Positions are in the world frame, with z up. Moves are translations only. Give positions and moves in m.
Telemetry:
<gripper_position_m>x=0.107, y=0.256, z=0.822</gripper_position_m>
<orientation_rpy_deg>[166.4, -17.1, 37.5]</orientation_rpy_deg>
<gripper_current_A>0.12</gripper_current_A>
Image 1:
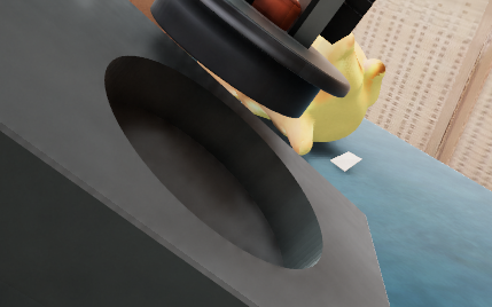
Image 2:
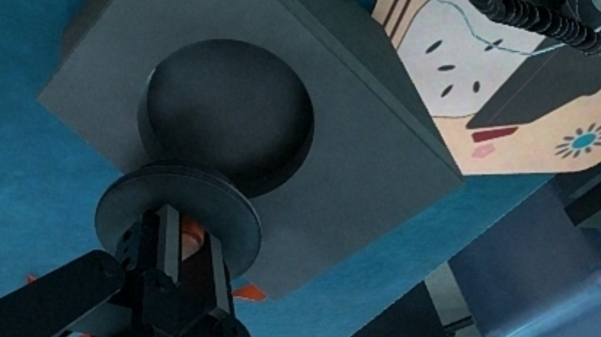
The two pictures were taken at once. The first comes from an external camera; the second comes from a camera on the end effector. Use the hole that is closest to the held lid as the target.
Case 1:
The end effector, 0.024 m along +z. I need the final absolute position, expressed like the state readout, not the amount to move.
x=0.107, y=0.256, z=0.846

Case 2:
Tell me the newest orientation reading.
[166.4, -17.1, 37.5]
